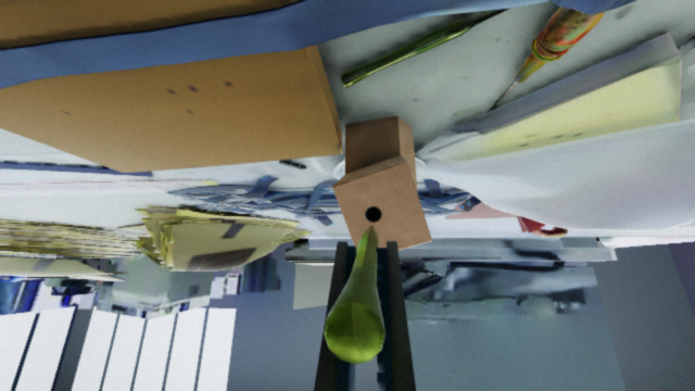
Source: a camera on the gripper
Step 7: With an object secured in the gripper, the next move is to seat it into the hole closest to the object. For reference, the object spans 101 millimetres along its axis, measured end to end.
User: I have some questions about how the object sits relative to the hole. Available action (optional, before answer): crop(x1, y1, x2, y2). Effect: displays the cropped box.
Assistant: crop(310, 180, 420, 290)
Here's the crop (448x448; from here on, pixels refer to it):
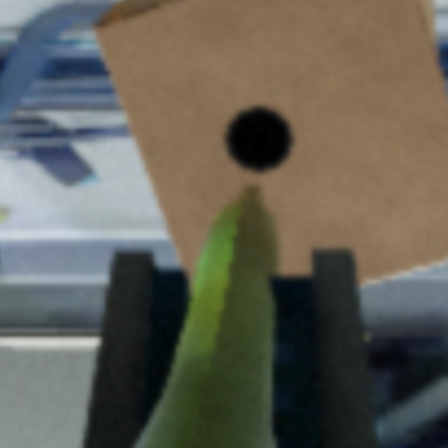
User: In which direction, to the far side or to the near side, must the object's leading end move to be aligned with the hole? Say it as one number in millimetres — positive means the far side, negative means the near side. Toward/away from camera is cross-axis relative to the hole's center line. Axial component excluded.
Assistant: -0.2
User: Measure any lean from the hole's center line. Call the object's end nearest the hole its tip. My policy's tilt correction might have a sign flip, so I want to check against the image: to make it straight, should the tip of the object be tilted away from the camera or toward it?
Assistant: The tip should be tilted toward the camera.
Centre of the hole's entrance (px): (259, 139)
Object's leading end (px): (251, 195)
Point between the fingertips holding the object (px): (237, 306)
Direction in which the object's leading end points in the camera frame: [0.13, -0.05, 0.99]
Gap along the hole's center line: 25.8 mm
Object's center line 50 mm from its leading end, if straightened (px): (229, 385)
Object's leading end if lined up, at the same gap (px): (252, 194)
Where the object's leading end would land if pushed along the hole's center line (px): (257, 140)
